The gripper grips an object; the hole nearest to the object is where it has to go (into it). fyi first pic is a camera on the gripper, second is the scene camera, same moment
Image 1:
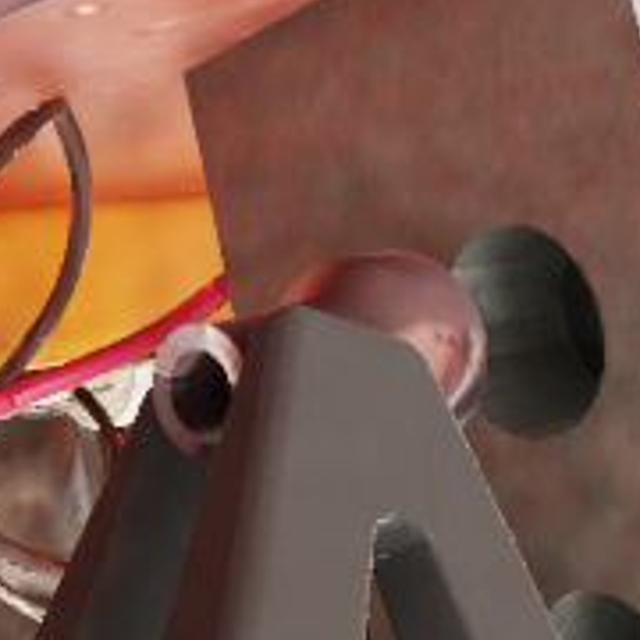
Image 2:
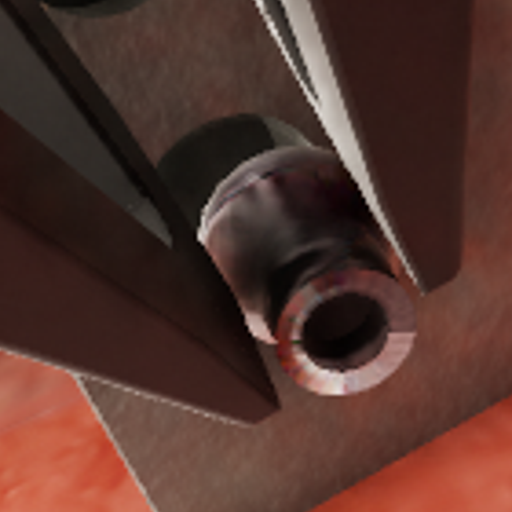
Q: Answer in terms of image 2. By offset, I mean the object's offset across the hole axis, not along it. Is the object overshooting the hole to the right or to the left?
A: right
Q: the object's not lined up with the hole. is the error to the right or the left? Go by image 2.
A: to the right
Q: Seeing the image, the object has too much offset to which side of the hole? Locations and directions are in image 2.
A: The right
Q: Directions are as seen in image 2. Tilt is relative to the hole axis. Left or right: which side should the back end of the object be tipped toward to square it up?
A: Right
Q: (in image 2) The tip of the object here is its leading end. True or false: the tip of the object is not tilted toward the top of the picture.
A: False
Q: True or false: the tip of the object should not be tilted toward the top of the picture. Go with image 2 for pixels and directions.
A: True
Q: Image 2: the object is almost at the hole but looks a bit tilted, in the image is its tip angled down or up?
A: its tip is angled up.
